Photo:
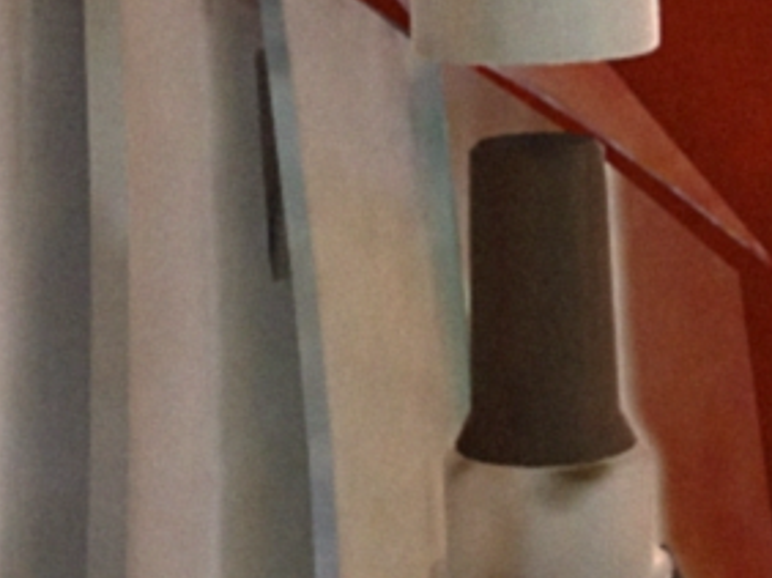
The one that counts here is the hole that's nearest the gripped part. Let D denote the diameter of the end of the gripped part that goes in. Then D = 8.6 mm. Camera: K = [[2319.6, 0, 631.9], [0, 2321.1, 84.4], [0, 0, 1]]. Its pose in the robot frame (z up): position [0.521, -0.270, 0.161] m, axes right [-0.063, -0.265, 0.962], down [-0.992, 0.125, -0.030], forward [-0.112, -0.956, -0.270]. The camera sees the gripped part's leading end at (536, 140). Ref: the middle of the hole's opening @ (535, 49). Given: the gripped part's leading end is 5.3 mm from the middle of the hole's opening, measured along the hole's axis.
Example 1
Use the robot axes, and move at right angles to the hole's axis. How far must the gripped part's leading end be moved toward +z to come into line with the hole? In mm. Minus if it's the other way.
-0.4
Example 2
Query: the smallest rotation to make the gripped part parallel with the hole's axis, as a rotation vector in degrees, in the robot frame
[0, 0, 0]
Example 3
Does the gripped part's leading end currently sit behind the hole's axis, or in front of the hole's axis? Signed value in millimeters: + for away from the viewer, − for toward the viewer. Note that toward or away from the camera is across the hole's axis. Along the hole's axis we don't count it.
-1.8
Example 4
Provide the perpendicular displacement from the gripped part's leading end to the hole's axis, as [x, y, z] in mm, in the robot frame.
[0.0, -1.8, -0.4]
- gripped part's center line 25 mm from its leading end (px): (549, 541)
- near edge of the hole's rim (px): (536, 61)
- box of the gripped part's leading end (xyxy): [467, 130, 604, 150]
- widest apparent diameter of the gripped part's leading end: 137 px
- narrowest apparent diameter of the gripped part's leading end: 19 px
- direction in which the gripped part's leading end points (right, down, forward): [-0.03, -0.99, -0.12]
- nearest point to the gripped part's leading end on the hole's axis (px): (539, 135)
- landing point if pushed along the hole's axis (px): (532, 53)
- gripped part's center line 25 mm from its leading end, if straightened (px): (552, 541)
